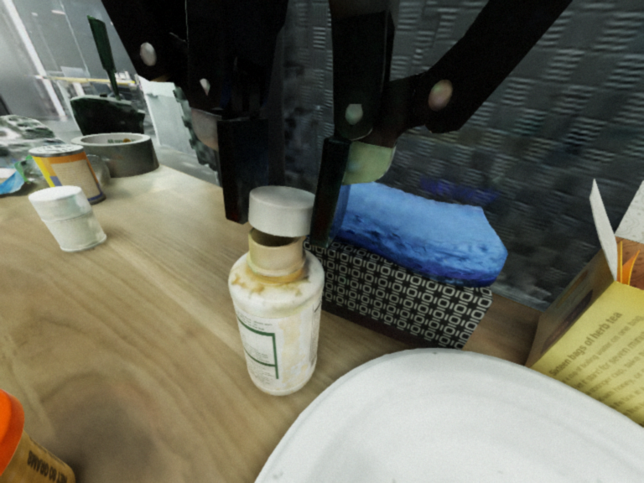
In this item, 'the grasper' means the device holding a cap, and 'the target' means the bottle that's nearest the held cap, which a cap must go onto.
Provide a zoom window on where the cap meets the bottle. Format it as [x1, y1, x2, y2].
[210, 160, 340, 290]
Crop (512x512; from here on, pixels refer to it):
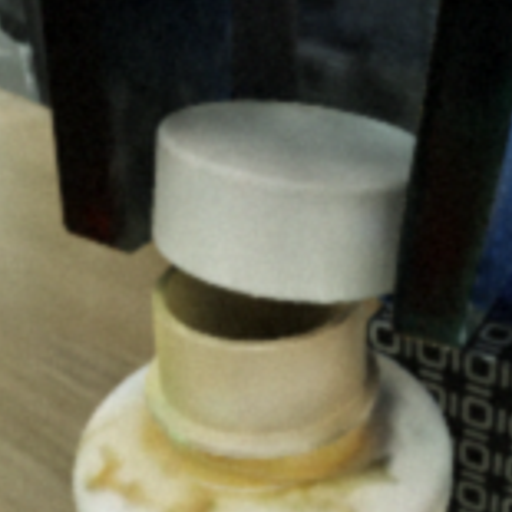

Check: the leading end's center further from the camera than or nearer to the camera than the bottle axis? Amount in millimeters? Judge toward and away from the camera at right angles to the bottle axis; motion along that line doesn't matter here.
Further, 1.2 mm

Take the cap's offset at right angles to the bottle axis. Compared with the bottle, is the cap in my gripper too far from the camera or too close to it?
It's too far from the camera.

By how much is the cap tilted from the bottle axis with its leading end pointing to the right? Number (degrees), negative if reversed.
-7

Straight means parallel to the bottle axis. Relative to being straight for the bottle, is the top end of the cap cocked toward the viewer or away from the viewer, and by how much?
Away from the viewer, 6°

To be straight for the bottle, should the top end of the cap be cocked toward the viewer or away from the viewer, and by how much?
Toward the viewer, 6°
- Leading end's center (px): (293, 244)
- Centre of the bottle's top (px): (259, 287)
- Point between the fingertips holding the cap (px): (298, 259)
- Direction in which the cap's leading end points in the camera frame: [-0.16, 0.89, 0.44]
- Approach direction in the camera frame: [-0.06, 0.83, 0.55]
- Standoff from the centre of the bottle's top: 4.3 mm
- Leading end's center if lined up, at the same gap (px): (257, 251)
